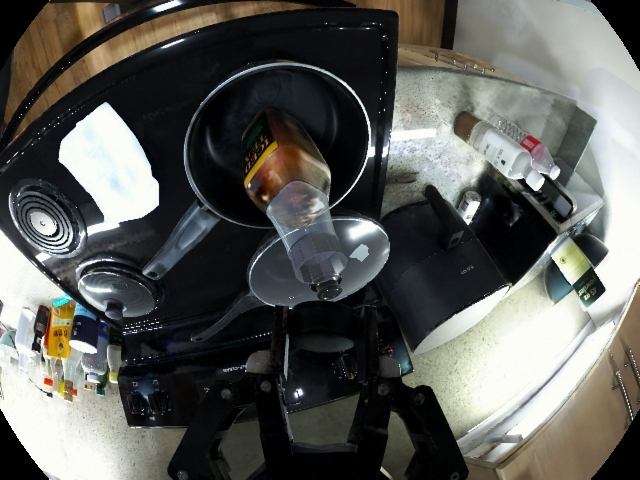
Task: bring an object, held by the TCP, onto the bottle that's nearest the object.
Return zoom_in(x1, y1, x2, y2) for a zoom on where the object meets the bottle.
zoom_in(240, 240, 390, 390)
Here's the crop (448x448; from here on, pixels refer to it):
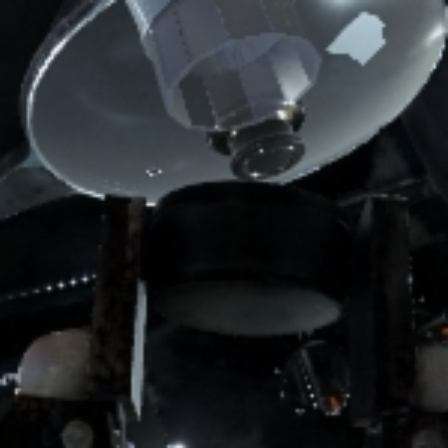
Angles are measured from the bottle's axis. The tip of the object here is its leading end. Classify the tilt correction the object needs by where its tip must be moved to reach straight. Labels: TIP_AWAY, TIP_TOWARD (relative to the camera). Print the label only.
TIP_TOWARD
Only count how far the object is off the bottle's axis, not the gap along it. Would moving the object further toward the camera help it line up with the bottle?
Yes
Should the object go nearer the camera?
Yes
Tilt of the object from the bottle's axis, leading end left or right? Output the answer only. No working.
right
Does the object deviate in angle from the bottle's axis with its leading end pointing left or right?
right
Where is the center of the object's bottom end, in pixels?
(254, 219)
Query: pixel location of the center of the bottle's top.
(244, 85)
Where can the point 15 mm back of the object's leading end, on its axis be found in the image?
(250, 290)
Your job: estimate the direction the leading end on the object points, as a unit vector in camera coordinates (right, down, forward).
[0.05, -0.75, 0.66]
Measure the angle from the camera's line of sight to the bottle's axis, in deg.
58 degrees
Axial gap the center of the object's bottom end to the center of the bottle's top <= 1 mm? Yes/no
no
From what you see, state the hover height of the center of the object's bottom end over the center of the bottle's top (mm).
27 mm
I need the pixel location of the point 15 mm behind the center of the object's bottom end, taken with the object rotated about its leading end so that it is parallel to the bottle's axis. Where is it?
(277, 287)
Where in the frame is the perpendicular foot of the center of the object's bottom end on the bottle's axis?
(286, 198)
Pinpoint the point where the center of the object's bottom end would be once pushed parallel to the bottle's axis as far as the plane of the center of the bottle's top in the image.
(216, 108)
